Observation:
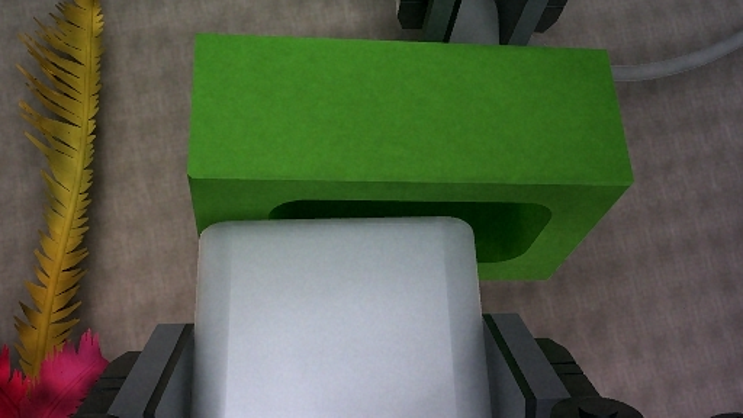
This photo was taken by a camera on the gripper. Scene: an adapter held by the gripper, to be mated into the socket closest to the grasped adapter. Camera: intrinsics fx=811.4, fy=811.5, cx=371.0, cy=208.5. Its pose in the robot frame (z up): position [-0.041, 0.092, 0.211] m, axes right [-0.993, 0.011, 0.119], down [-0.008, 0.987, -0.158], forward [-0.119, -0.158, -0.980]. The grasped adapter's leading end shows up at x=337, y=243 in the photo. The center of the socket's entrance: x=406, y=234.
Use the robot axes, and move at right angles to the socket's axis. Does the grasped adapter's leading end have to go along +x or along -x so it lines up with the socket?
-x

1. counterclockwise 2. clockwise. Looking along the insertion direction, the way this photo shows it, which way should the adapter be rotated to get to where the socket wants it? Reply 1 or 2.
2

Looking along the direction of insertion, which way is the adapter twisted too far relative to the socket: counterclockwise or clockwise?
counterclockwise

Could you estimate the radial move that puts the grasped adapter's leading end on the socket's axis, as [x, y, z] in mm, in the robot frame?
[-13.0, -1.2, 4.1]

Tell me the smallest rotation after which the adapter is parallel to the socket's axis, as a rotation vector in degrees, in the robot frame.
[0, 0, 0]

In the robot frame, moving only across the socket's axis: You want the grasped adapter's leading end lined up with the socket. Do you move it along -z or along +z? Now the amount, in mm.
4 mm +z

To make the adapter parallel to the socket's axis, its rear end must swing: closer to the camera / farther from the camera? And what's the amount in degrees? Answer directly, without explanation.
0°

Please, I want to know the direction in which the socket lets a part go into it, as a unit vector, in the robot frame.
[0.00, -0.96, -0.29]

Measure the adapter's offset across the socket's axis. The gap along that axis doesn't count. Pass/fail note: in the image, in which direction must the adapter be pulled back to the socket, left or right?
Right

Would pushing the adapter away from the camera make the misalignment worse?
Yes

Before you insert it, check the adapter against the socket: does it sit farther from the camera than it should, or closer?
Farther

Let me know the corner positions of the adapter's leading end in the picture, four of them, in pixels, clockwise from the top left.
x=195, y=217, x=477, y=211, x=457, y=265, x=216, y=271

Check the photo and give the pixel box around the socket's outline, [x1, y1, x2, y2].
[267, 199, 562, 263]

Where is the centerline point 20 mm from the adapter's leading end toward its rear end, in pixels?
x=339, y=342

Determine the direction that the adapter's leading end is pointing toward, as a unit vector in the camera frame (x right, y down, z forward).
[-0.04, -0.90, 0.43]

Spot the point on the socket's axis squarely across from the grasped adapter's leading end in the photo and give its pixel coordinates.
x=406, y=235

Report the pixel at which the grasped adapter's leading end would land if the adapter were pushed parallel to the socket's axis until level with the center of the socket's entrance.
x=337, y=243
